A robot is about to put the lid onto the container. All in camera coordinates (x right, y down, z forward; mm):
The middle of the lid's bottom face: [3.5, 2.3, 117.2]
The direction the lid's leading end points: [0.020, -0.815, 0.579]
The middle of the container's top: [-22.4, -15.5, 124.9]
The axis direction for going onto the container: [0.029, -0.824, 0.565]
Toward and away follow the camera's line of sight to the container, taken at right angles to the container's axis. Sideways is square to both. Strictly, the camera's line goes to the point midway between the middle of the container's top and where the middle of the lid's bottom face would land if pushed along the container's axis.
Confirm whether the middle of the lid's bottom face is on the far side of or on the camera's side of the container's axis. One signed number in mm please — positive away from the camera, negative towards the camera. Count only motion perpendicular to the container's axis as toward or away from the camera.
0.5
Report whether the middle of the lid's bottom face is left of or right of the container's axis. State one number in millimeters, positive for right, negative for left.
26.7
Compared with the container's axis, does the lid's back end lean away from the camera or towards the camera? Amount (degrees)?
1° towards
